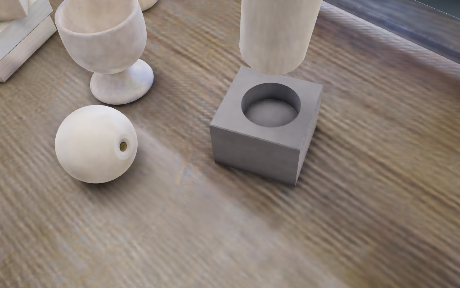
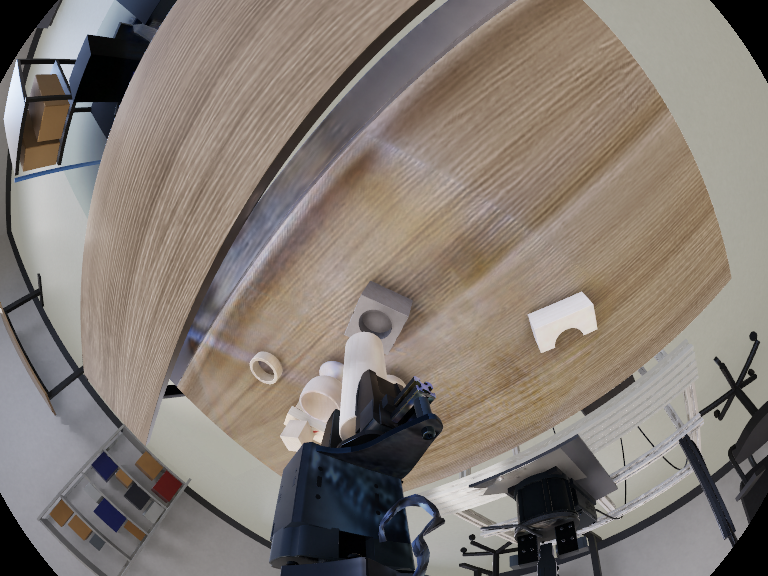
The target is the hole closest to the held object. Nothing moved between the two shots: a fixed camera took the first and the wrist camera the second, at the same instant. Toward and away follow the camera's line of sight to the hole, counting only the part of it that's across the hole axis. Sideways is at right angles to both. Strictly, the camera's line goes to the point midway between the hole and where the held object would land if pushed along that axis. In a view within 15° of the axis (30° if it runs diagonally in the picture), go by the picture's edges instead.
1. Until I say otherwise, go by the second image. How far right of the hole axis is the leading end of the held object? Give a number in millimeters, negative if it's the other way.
-0.3
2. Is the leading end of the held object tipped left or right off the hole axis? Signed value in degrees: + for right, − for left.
-13
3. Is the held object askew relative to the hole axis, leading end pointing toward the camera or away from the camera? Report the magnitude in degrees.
away, 9°
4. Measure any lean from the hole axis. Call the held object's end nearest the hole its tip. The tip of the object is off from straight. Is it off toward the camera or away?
away
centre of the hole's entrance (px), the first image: (270, 104)
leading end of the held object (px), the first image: (272, 46)
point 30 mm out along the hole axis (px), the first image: (272, 60)
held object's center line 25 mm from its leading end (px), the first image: (279, 8)
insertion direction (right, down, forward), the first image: [0.05, 0.59, 0.80]
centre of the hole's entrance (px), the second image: (375, 325)
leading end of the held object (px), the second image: (364, 348)
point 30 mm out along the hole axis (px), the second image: (367, 342)
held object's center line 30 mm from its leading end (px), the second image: (364, 369)
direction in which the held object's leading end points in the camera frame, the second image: [-0.07, -0.33, 0.94]
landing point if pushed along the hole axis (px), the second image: (374, 325)
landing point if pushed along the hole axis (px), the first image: (270, 103)
